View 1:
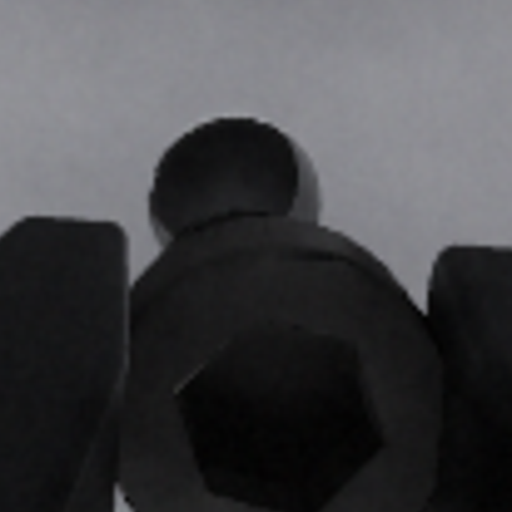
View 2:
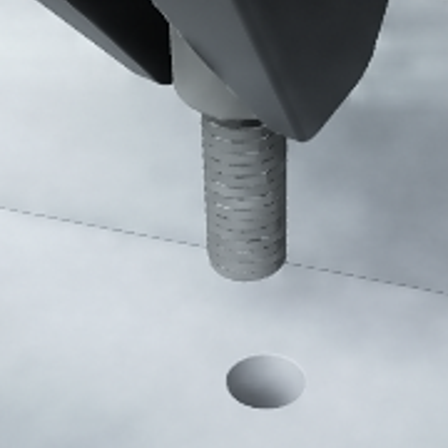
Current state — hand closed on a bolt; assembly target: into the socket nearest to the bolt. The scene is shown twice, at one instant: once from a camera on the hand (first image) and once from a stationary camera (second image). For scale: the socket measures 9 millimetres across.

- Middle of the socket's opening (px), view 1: (234, 201)
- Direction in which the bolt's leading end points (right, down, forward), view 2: [0.00, 0.73, 0.68]
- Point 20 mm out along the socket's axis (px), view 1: (259, 245)
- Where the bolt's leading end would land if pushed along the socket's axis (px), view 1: (216, 246)
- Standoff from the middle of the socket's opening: 19.2 mm
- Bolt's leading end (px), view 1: (237, 294)

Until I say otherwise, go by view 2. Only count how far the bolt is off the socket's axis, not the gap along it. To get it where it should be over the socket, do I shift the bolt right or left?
right

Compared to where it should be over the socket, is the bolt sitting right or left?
left
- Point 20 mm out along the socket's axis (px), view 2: (267, 241)

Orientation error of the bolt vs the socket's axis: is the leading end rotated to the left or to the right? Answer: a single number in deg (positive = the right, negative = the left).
0.9
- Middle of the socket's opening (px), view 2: (265, 380)
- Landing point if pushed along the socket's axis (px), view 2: (247, 389)
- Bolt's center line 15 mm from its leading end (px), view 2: (244, 132)
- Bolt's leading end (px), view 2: (247, 256)
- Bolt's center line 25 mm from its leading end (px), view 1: (273, 400)

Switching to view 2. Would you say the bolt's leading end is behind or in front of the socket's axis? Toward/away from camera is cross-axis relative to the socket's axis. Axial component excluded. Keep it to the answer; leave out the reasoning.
In front

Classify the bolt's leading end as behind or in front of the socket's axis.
In front

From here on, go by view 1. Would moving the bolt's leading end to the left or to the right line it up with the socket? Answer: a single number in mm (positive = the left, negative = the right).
-1.0

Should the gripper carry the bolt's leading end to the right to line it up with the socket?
Yes
